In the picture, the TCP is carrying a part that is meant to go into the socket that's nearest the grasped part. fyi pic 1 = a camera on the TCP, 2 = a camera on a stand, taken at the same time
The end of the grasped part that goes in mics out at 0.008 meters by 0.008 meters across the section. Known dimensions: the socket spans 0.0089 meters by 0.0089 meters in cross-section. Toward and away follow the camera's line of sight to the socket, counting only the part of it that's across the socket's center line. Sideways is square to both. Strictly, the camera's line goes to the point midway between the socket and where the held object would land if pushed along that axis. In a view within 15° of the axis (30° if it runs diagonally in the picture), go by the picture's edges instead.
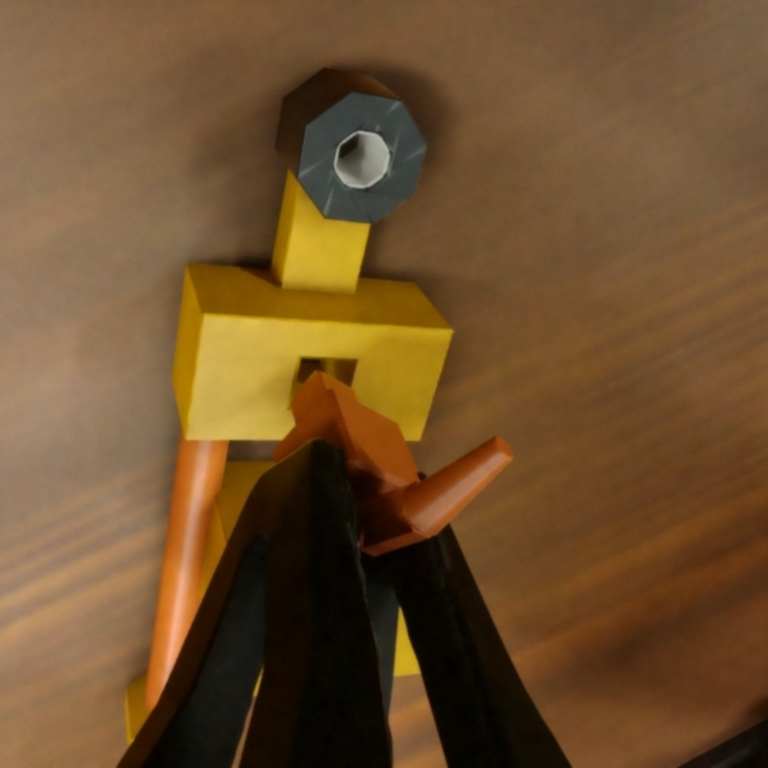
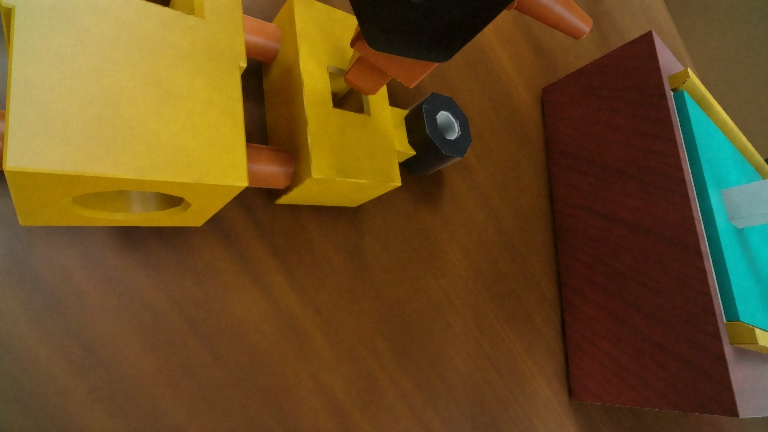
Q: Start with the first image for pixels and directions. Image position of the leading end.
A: x=318, y=386
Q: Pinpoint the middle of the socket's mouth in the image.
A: x=322, y=384
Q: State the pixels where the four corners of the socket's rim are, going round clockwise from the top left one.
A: x=300, y=358, x=354, y=361, x=342, y=408, x=290, y=407
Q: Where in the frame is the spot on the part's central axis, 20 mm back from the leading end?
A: x=344, y=466
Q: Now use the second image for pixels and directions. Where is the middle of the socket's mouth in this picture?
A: x=349, y=90
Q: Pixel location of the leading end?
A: x=357, y=80
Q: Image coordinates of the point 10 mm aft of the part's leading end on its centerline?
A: x=380, y=54
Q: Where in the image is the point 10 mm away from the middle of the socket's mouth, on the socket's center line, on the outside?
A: x=374, y=68
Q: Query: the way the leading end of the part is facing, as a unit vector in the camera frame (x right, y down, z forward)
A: [-0.53, 0.28, 0.80]
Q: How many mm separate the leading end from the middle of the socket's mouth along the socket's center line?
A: 2.4 mm
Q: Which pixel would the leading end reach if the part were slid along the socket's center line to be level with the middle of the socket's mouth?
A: x=351, y=86
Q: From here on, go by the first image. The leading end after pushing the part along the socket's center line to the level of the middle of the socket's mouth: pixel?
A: x=315, y=379
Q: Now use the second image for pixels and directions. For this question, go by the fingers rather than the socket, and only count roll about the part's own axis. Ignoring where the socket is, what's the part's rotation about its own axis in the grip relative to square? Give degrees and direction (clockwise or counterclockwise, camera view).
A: 6° clockwise
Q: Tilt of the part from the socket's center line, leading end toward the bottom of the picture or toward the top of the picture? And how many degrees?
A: 5° down
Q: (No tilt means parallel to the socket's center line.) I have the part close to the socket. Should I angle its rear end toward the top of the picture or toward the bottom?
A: Bottom
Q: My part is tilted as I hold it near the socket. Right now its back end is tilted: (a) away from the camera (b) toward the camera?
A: b
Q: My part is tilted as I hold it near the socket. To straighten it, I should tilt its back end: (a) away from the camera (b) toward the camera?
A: a
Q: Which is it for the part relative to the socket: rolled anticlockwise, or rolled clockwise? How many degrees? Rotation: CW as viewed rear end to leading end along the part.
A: 26° clockwise
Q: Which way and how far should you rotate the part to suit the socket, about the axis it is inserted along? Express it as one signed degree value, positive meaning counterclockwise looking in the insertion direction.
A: +26°
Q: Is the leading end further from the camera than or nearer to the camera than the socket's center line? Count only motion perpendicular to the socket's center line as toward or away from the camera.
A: further
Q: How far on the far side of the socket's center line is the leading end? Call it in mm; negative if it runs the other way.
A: 1.7
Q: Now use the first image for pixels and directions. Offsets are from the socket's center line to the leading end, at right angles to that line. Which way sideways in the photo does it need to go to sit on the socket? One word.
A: right
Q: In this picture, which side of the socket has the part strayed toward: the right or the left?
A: It has strayed toward the left.
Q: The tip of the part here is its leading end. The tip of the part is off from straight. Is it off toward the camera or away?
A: toward
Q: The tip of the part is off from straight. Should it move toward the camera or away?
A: away
